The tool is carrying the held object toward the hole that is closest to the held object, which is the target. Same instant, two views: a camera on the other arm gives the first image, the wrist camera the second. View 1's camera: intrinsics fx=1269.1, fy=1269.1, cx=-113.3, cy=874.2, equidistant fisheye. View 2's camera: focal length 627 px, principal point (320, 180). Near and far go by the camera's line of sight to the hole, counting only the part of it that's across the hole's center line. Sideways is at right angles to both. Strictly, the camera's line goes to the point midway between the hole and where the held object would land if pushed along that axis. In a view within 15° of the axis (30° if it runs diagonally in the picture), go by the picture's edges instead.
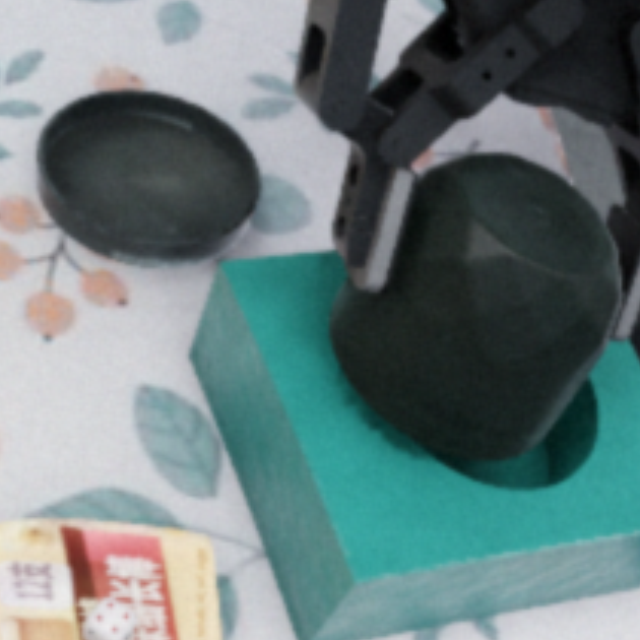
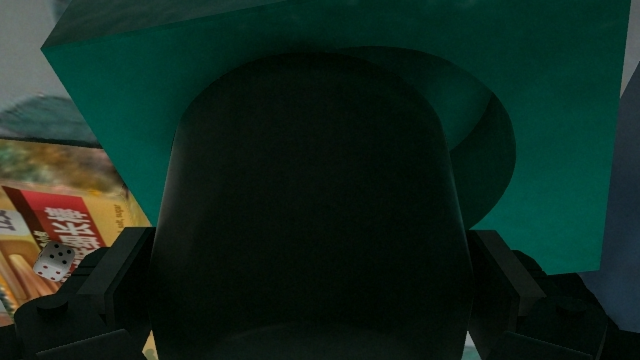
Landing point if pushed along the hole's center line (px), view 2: (311, 163)
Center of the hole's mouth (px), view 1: (486, 378)
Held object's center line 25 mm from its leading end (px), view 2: (310, 239)
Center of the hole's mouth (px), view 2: (368, 168)
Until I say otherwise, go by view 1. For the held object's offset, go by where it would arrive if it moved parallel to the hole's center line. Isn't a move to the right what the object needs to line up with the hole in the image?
Yes
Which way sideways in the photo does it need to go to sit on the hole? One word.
right
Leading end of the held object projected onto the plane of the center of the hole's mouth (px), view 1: (439, 368)
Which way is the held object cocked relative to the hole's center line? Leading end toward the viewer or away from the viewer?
Toward
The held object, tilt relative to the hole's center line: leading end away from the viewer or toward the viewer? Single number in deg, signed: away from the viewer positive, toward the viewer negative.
-5.7
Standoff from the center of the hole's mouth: 4.9 mm
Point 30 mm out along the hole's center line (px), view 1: (524, 324)
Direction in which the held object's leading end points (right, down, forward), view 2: [-0.02, -0.64, 0.77]
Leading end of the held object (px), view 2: (310, 175)
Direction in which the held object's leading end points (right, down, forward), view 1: [-0.05, 0.29, 0.96]
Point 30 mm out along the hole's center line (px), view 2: (370, 251)
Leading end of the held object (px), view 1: (444, 359)
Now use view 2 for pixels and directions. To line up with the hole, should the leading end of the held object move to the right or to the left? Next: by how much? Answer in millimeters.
16.4 mm right
